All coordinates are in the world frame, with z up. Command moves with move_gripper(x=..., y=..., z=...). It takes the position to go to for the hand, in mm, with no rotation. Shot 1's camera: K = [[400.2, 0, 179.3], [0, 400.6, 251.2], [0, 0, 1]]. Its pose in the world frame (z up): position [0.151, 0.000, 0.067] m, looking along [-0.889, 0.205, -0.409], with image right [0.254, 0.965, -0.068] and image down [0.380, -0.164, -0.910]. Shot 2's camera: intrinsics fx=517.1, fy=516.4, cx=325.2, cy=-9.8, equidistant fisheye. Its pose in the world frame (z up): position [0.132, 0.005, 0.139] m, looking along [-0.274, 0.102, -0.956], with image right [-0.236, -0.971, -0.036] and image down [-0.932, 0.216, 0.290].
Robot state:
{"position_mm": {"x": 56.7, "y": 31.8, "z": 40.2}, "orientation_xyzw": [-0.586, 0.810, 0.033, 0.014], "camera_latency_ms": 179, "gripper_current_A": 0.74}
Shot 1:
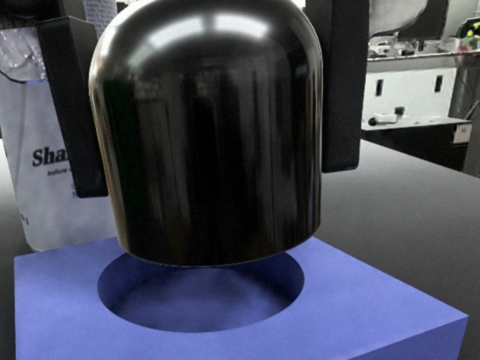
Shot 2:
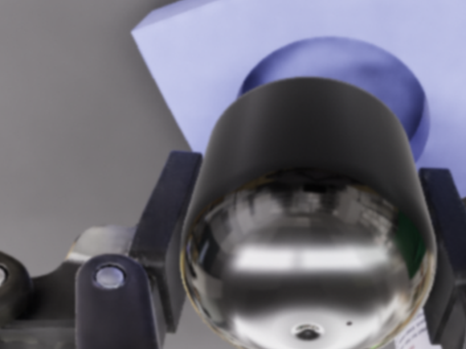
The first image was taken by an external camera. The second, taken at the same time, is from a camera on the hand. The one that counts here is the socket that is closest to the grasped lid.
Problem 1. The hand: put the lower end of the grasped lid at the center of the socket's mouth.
move_gripper(x=59.6, y=25.4, z=27.8)
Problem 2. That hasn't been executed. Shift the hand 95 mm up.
move_gripper(x=56.7, y=31.8, z=135.2)
